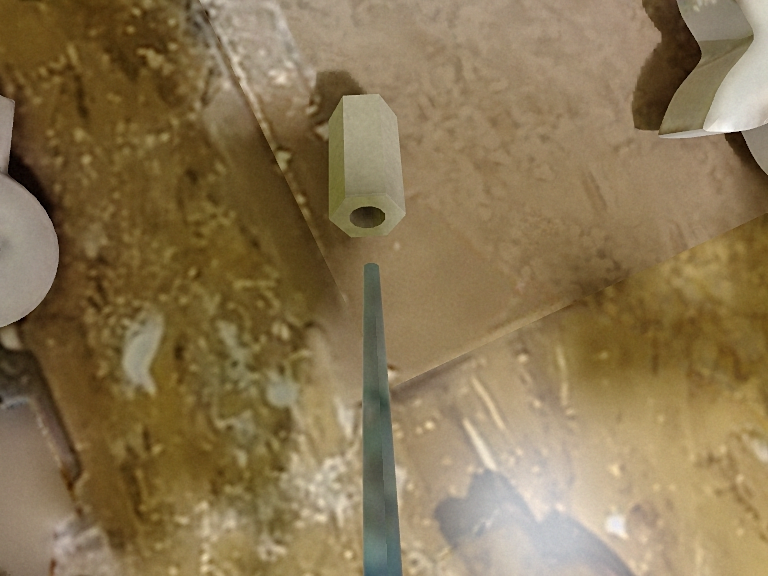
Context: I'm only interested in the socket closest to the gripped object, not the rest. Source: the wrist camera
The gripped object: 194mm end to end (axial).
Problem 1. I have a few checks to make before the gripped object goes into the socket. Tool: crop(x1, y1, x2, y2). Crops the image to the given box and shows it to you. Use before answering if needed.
crop(240, 160, 500, 420)
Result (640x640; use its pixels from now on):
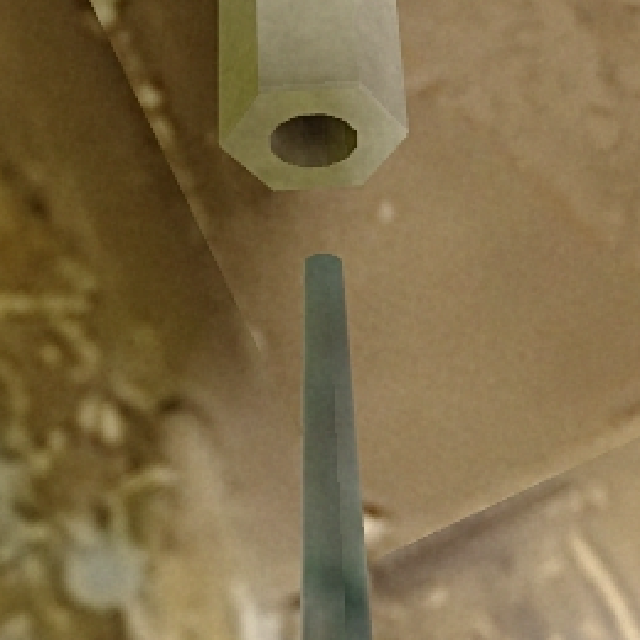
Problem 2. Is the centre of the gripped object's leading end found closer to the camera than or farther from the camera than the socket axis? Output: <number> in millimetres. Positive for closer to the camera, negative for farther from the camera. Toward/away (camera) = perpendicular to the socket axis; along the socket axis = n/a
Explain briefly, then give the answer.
Leading end at [322, 264], socket at [313, 141]
Gap along the axis ≈ 11.9 mm
Pushed straight in, it lands at [317, 154]
Its miss has a component of 12.9 px farther from the camera
Scale that way ≈ 6.59 px/mm
Offset = 12.9 / 6.59 = 2.0 mm
Answer: -2.0
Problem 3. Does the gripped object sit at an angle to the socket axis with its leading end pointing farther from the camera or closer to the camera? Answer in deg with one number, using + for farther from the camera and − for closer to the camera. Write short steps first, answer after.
If it were straight, the gripped object would be seen about 58° from end-on
It's seen about 56° from end-on
Its back end leans 58 - 56 = 2° closer to the camera, so its leading end points farther from the camera
Answer: 2
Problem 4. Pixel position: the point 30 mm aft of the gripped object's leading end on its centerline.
[335, 595]
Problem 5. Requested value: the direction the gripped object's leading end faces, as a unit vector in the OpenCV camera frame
[-0.05, -0.85, 0.52]
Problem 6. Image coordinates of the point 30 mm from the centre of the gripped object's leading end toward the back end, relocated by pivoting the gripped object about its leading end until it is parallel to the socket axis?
[338, 600]
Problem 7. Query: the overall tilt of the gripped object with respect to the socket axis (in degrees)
2 degrees
